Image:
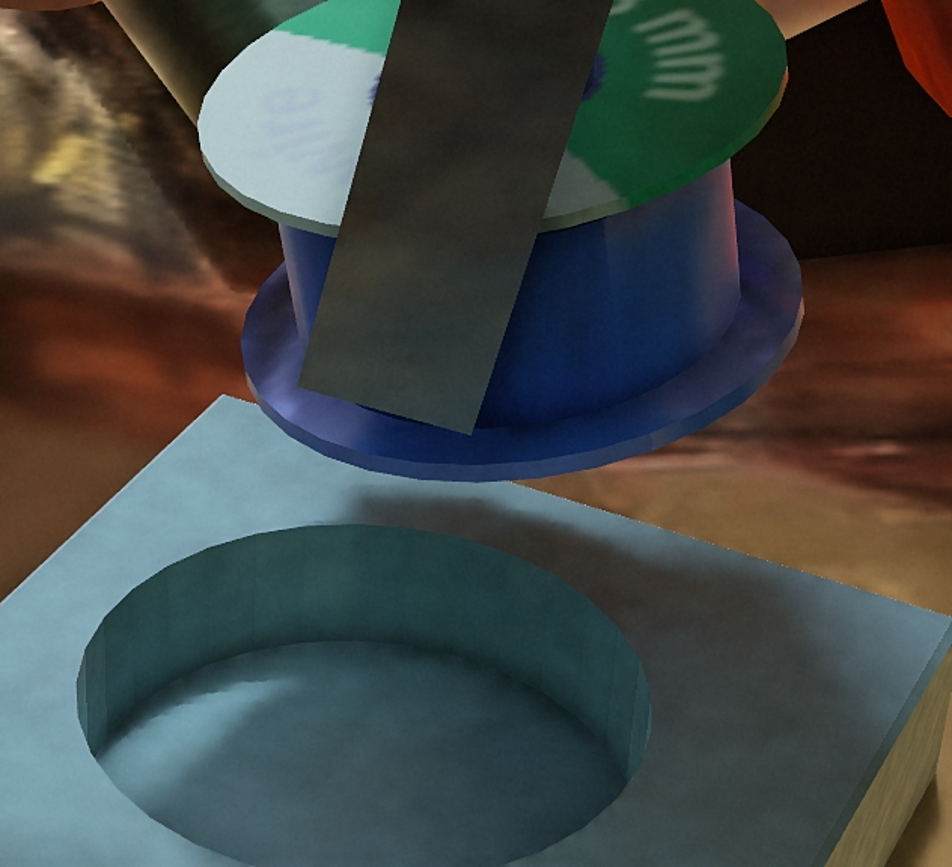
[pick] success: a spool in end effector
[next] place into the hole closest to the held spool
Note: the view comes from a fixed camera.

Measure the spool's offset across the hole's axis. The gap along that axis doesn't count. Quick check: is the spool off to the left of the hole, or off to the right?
It's off to the right.
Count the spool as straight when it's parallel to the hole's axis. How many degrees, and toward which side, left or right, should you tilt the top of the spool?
10 degrees, right
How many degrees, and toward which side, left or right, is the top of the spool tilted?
10 degrees, left
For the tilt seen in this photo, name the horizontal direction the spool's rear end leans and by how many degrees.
Left, 10°
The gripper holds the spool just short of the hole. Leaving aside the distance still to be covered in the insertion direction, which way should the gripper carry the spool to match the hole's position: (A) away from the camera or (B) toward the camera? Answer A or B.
B
